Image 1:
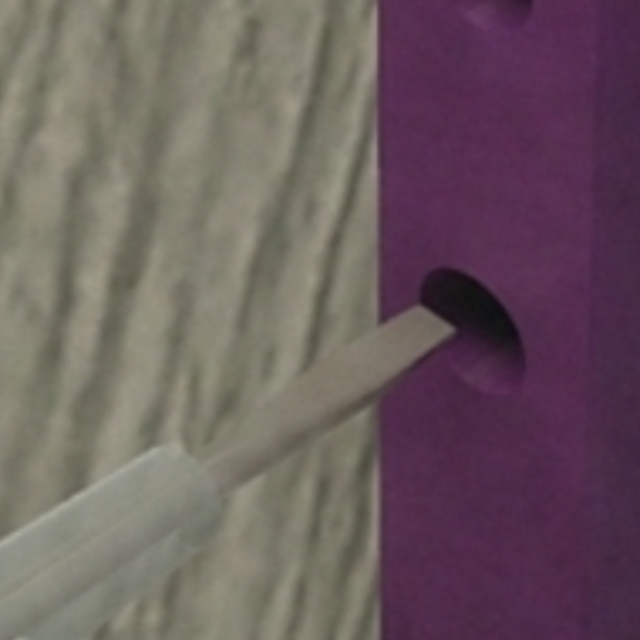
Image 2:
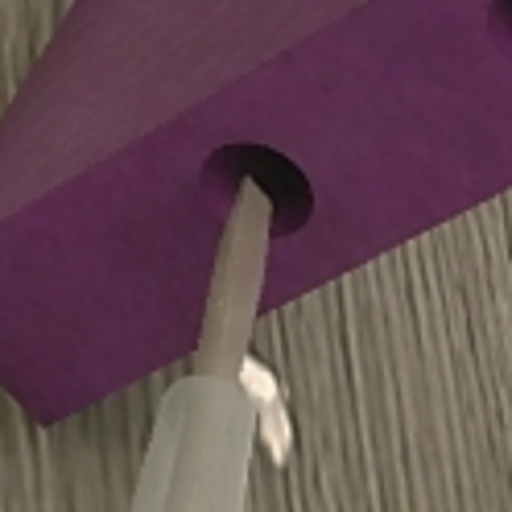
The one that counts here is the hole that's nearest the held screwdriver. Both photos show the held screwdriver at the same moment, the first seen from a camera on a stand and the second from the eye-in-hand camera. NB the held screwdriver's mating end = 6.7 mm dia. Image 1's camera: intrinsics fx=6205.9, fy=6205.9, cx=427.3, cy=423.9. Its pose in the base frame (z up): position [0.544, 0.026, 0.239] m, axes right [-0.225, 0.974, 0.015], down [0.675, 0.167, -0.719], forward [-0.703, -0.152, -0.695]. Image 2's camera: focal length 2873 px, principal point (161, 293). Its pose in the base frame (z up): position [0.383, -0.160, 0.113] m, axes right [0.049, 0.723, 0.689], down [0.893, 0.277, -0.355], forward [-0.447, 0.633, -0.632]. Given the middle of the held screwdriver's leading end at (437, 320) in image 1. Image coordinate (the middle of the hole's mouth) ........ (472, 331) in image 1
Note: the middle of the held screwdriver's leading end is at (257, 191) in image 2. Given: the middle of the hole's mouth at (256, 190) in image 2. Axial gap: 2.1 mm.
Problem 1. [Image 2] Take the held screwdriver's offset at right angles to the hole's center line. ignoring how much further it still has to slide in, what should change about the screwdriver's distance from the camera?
make it farther
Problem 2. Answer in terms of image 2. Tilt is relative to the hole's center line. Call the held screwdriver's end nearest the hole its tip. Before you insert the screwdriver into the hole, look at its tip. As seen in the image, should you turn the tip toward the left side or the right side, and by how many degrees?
The right side, 9 degrees
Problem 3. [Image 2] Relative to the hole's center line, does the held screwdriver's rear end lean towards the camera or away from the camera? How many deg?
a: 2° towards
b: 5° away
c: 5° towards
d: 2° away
c
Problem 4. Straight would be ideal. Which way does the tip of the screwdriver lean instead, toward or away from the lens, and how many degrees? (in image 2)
Away from the lens, 5°
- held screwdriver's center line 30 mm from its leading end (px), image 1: (104, 547)
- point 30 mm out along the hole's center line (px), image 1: (103, 593)
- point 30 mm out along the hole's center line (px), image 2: (114, 473)
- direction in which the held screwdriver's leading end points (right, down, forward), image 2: [0.16, -0.63, 0.76]
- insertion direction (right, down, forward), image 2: [0.33, -0.63, 0.71]
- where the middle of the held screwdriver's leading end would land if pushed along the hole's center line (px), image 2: (266, 173)
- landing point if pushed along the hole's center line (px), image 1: (462, 302)
